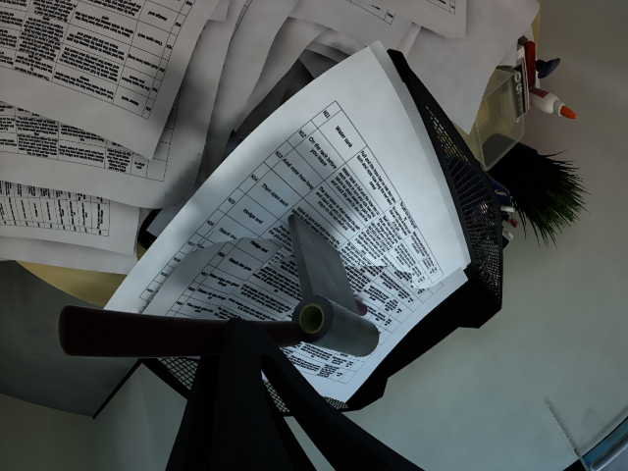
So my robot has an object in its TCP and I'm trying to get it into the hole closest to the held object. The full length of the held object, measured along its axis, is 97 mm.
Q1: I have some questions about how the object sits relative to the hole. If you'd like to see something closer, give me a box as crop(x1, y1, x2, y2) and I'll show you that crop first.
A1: crop(250, 290, 360, 400)
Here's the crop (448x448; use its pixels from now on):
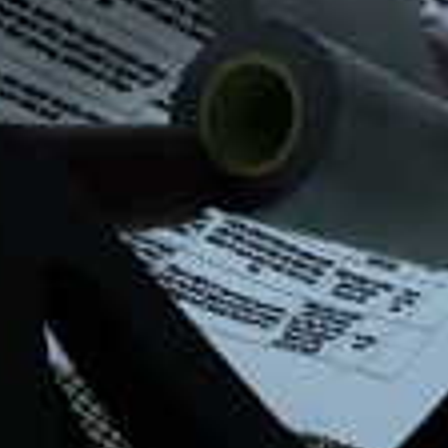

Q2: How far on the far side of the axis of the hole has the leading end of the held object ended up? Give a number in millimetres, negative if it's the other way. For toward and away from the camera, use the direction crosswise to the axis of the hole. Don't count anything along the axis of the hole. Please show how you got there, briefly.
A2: Leading end at (178, 174), hole at (249, 114)
Gap along the axis ≈ 1.1 mm
Pushed straight in, it lands at (184, 176)
Its miss has a component of 38.6 px further from the camera
Scale that way ≈ 7.21 px/mm
Offset = 38.6 / 7.21 = 5.4 mm
Answer: 5.4

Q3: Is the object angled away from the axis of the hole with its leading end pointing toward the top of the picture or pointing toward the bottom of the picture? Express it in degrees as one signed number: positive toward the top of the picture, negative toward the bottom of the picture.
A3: 11

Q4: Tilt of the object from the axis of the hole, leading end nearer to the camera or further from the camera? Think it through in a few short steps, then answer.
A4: Leading end at (178, 174)
10 mm back along its center line: (128, 177)
If it were straight, that would be at (121, 154)
The difference has a component of 12.5 px nearer to the camera
At about 7.26 px/mm, that's 12.5 / 7.26 = 1.7 mm
Its rear end leans asin(1.7 / 10) = 10° that way, so its leading end points further from the camera
Answer: Further
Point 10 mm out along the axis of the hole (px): (195, 91)
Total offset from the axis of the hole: 10.4 mm
